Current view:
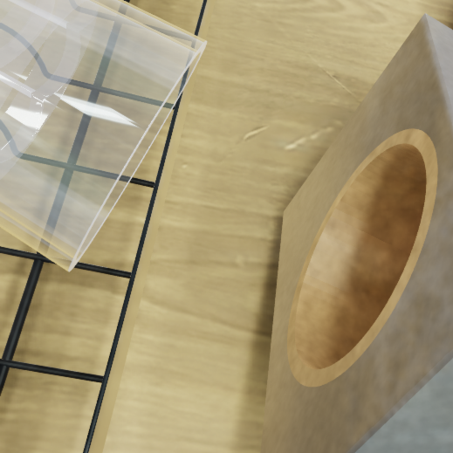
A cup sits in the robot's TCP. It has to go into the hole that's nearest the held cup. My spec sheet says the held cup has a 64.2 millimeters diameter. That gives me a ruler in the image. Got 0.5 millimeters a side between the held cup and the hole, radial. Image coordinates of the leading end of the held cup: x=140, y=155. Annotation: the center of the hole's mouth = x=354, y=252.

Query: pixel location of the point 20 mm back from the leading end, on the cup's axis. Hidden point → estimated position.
x=64, y=112

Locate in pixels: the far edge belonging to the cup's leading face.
x=144, y=157

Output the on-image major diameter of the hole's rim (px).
246

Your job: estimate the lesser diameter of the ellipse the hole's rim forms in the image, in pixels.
89

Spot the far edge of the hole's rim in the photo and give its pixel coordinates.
x=320, y=236

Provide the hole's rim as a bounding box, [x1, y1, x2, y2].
[295, 144, 425, 369]

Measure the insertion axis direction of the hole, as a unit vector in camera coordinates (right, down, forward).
[0.85, 0.43, 0.30]

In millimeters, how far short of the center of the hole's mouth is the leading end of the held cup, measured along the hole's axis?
61.3 mm

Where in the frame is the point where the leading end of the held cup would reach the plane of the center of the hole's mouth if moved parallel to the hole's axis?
x=353, y=254

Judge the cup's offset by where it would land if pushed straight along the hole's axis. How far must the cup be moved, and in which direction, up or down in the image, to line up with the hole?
0.9 mm up

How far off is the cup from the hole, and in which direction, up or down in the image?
0.9 mm down

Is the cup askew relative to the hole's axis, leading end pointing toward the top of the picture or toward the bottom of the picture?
down

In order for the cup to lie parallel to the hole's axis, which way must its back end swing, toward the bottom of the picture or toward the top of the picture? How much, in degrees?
5° down

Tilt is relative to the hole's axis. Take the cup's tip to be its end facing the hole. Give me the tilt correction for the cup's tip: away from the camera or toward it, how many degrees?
Away from the camera, 5°

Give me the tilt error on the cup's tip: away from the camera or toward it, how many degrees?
Toward the camera, 5°

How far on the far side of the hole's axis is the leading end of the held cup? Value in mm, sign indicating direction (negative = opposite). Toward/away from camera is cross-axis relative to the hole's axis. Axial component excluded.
+0.1
